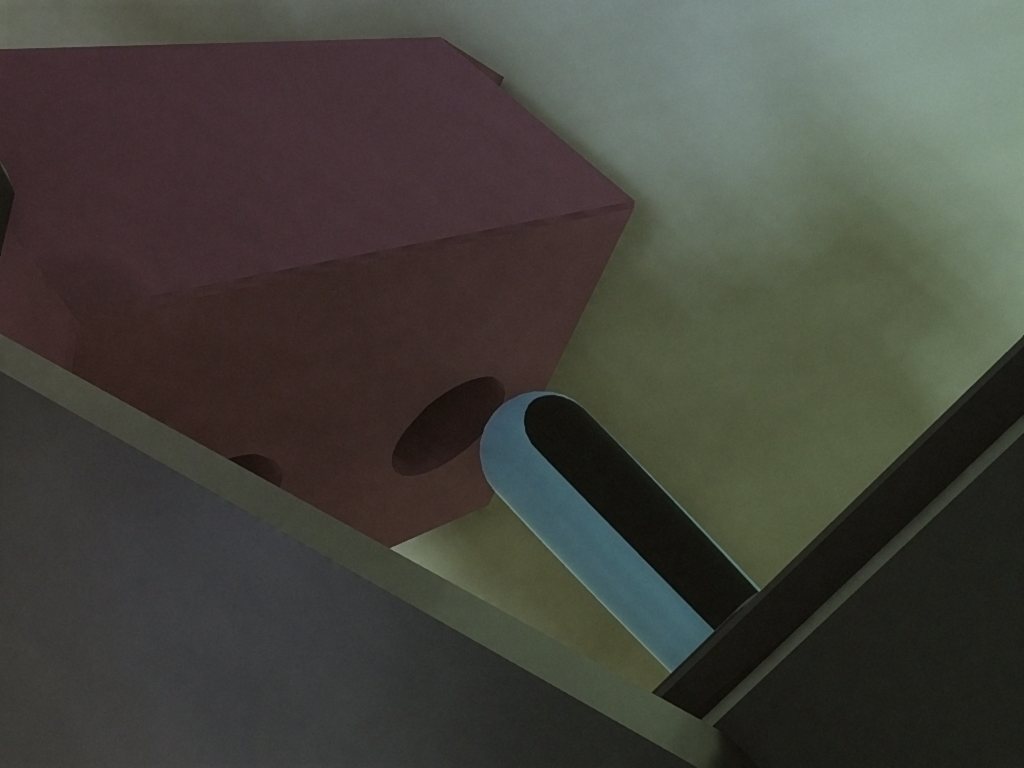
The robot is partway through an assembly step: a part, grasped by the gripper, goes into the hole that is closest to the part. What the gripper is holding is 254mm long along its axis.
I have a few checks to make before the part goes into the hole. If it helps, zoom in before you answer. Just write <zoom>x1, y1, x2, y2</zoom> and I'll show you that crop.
<zoom>280, 158, 890, 768</zoom>
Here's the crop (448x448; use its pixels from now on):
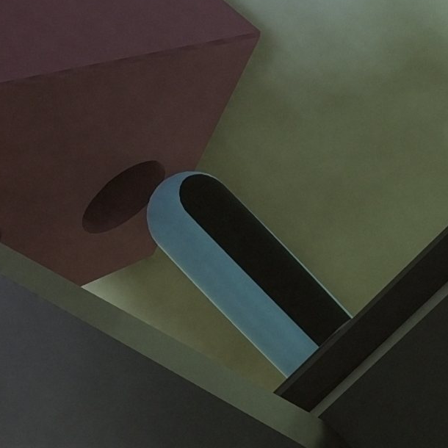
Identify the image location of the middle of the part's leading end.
(162, 184)
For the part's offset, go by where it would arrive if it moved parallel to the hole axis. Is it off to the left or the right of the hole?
right
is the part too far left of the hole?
no
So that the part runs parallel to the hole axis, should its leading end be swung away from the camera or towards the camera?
away
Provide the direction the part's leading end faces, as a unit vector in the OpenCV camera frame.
[-0.66, -0.69, 0.29]
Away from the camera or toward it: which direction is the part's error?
Toward the camera.
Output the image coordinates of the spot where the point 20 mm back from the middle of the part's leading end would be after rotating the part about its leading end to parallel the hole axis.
(246, 271)
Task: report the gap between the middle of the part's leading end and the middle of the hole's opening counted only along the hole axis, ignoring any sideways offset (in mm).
5.7
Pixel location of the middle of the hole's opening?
(124, 197)
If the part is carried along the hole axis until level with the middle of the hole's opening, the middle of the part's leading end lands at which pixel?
(140, 161)
